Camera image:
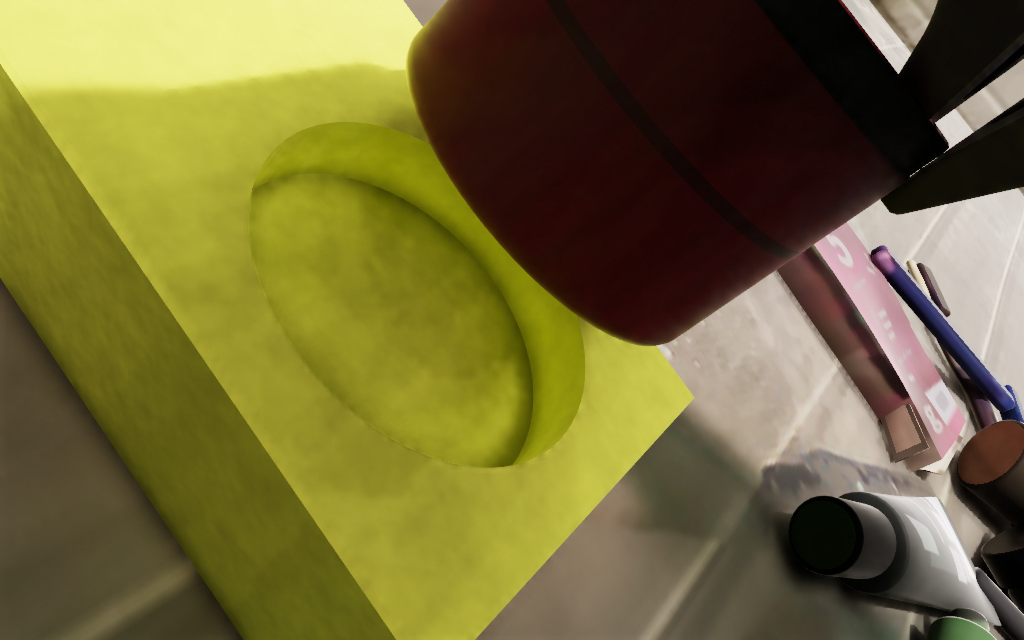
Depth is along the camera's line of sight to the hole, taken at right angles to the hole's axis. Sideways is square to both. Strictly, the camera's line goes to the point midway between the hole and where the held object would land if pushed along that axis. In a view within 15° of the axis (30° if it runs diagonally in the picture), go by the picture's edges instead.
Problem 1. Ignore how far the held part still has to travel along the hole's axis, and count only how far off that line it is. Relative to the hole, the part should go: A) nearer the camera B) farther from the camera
A
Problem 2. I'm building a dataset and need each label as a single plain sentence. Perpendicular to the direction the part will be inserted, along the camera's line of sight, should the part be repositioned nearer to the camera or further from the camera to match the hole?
It should be repositioned nearer to the camera.
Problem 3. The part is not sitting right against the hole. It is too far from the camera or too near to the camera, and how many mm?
Too far from the camera, by 14.8 mm.
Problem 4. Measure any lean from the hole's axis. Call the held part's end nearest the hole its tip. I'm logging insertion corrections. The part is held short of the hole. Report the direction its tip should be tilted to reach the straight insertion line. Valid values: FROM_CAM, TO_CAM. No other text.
FROM_CAM
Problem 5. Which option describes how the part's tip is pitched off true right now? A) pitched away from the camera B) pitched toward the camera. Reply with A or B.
B
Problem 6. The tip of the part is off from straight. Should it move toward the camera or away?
away
